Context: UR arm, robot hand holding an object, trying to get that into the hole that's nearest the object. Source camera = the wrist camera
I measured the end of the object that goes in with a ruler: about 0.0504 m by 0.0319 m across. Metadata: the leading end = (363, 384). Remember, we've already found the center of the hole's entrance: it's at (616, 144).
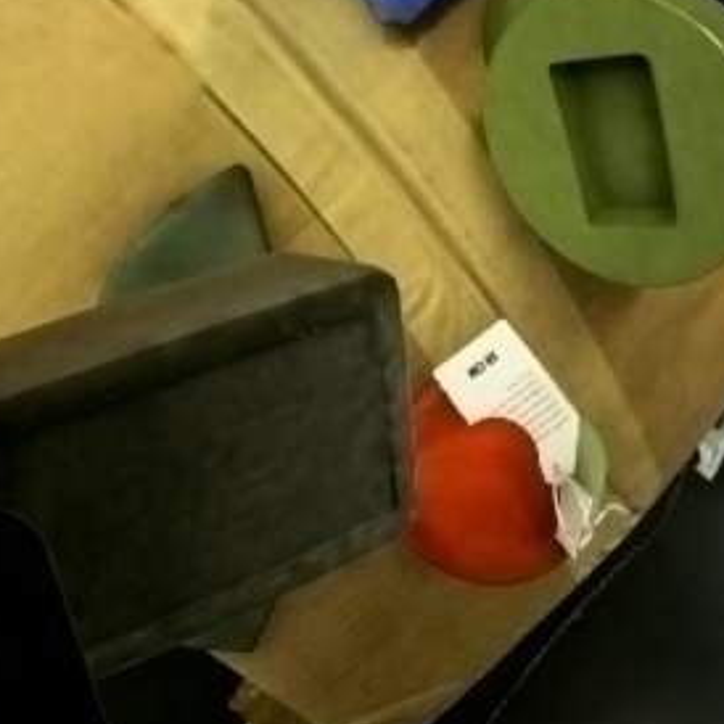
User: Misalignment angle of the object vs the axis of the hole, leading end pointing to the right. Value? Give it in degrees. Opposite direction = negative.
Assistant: 16

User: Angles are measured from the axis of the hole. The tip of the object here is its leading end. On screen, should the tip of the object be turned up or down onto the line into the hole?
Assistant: up

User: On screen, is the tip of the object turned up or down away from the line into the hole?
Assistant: down

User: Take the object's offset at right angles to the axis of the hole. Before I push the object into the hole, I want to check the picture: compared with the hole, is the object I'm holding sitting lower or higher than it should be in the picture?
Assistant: lower

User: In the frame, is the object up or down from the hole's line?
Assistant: It's down from the line in the frame.

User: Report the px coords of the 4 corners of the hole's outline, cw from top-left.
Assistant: (545, 64), (647, 52), (682, 228), (586, 225)

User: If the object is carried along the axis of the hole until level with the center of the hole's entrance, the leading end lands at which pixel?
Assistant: (611, 149)

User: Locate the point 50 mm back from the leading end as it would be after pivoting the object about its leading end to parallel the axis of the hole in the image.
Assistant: (161, 559)
